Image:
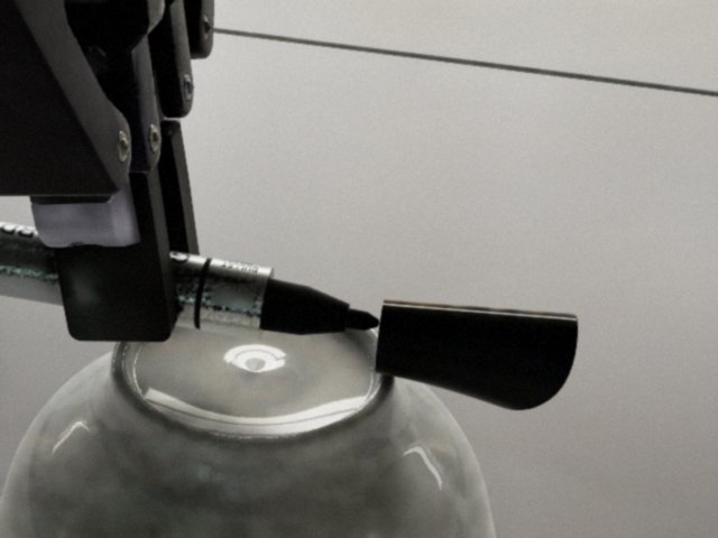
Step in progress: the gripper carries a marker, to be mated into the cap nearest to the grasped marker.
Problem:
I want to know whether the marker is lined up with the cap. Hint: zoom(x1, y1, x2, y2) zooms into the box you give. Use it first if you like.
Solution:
zoom(240, 210, 410, 380)
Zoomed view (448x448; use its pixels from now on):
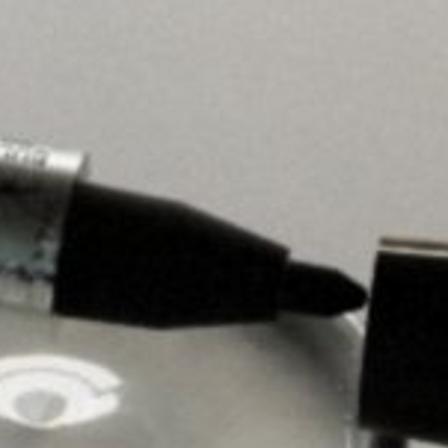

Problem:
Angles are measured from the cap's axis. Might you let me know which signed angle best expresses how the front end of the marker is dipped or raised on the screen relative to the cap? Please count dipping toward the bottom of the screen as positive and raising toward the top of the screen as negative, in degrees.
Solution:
+3°

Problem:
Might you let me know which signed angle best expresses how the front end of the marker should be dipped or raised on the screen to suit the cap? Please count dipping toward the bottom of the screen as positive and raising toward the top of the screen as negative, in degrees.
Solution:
-3°

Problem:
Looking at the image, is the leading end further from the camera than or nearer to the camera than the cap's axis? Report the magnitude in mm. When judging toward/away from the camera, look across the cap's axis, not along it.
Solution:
Hard to tell from this view: probably between 5.0 mm nearer and 15.0 mm further. I'd look again from closer, or from another side.

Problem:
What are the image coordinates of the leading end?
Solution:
(368, 299)

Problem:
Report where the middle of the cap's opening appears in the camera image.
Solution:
(369, 332)

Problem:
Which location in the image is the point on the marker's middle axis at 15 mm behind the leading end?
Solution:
(180, 267)

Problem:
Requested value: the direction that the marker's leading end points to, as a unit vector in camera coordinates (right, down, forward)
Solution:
[0.99, 0.17, -0.04]

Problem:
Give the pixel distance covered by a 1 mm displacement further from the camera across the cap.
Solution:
0.6

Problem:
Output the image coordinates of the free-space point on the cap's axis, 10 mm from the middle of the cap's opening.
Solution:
(244, 318)

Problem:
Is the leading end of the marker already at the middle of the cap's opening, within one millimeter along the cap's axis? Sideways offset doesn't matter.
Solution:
Yes

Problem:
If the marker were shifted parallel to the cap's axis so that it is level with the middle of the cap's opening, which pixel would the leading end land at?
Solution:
(372, 299)

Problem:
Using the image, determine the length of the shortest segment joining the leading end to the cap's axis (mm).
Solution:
3.3
